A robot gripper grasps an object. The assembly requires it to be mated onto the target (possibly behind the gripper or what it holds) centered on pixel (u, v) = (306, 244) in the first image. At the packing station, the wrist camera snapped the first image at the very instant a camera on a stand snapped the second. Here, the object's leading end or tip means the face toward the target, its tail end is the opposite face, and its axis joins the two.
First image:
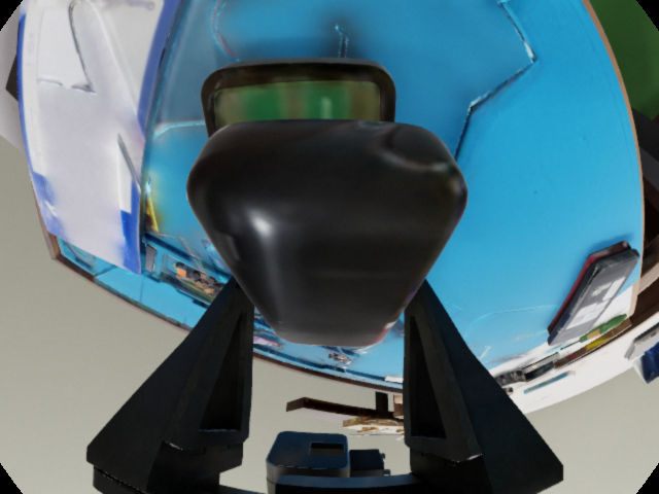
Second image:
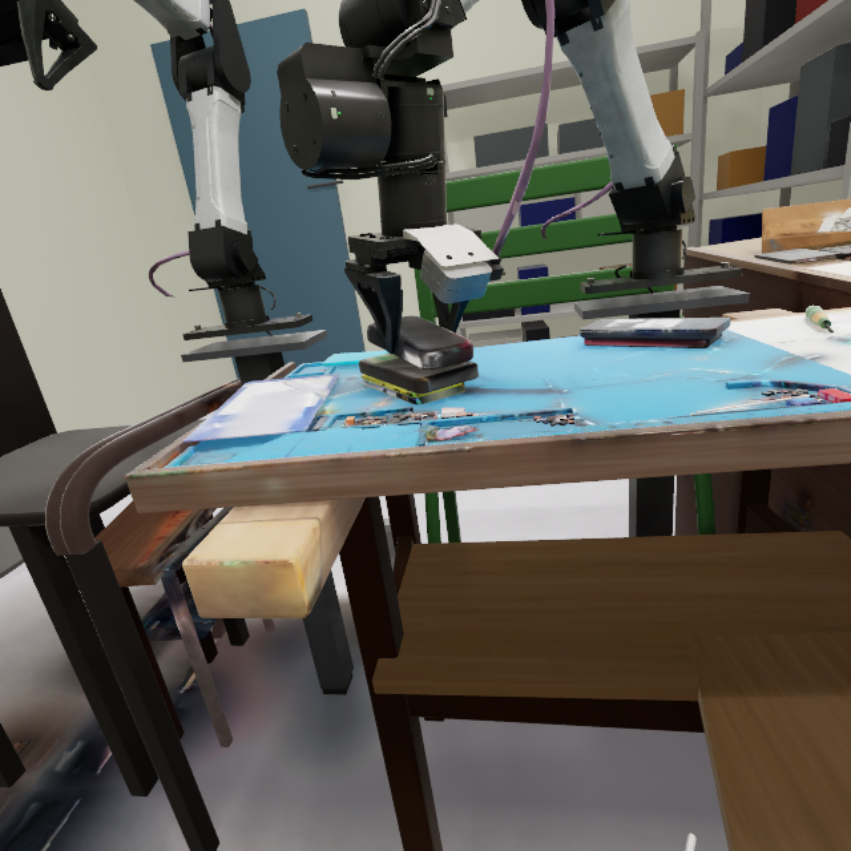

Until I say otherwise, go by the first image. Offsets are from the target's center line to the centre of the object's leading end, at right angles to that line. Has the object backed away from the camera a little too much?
No

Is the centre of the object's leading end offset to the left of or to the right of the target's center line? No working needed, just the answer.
right

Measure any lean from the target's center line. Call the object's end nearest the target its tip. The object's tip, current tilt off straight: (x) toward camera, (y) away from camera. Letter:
x

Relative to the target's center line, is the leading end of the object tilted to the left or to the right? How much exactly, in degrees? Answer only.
2 degrees left

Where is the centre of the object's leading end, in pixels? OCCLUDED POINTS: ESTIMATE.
x=323, y=265

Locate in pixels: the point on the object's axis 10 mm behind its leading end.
x=322, y=289

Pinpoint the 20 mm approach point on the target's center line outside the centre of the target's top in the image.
x=301, y=284

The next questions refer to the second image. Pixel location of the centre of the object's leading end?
x=417, y=348

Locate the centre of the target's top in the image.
x=412, y=361

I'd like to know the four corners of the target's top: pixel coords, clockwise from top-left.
x=355, y=360, x=407, y=347, x=478, y=362, x=418, y=378

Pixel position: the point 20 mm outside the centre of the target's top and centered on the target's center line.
x=409, y=340

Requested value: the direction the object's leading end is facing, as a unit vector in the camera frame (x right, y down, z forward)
[0.03, 0.89, 0.46]

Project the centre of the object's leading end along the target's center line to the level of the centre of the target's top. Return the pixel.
x=418, y=359

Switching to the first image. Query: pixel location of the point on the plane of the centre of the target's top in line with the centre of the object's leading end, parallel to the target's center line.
x=325, y=245
